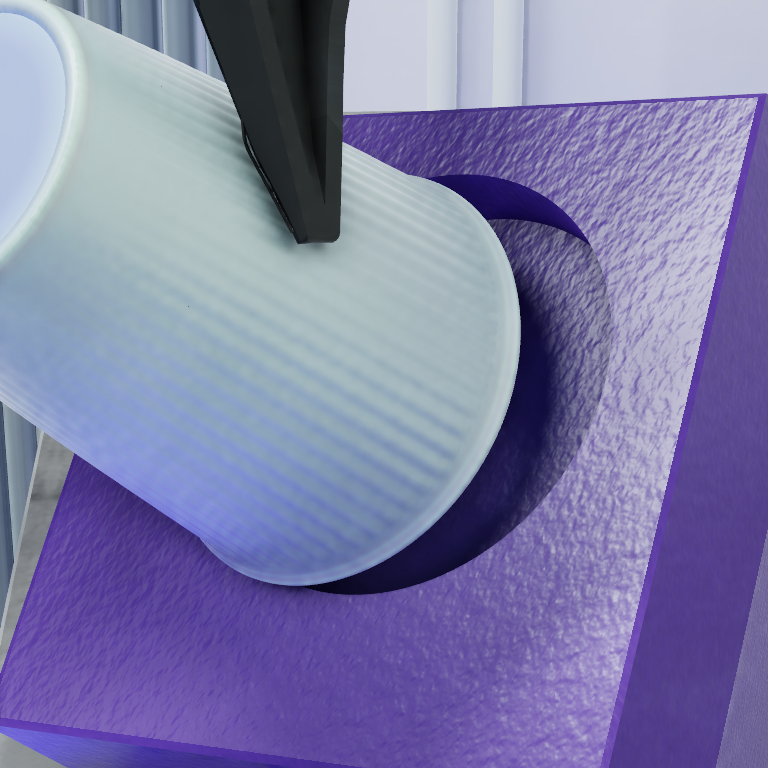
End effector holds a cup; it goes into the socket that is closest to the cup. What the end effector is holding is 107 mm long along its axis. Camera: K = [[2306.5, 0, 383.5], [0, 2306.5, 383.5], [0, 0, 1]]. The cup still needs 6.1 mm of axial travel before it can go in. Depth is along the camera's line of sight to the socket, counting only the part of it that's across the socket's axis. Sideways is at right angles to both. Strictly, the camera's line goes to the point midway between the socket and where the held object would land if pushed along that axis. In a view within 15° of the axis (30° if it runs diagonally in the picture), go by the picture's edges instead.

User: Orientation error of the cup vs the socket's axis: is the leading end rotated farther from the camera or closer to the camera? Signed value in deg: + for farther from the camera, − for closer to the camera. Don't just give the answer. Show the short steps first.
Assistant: If it were straight, the cup would be seen about 42° from end-on
It's seen about 43° from end-on
Its tail end leans 43 - 42 = 1° farther from the camera, so its leading end points closer to the camera
Final answer: -1

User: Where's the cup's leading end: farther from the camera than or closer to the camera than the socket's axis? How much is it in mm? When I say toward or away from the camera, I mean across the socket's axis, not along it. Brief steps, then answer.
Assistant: Leading end at [340, 377], socket at [400, 376]
Gap along the axis ≈ 6.1 mm
Pushed straight in, it lands at [355, 391]
Its miss has a component of 24.0 px farther from the camera
Scale that way ≈ 3.86 px/mm
Offset = 24.0 / 3.86 = 6.2 mm
Final answer: farther, 6.2 mm

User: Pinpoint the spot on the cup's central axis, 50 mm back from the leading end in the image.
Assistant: [174, 279]

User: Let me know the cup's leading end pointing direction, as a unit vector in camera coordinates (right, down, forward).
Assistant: [0.57, 0.35, 0.74]

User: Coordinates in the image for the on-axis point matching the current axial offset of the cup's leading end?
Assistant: [385, 362]
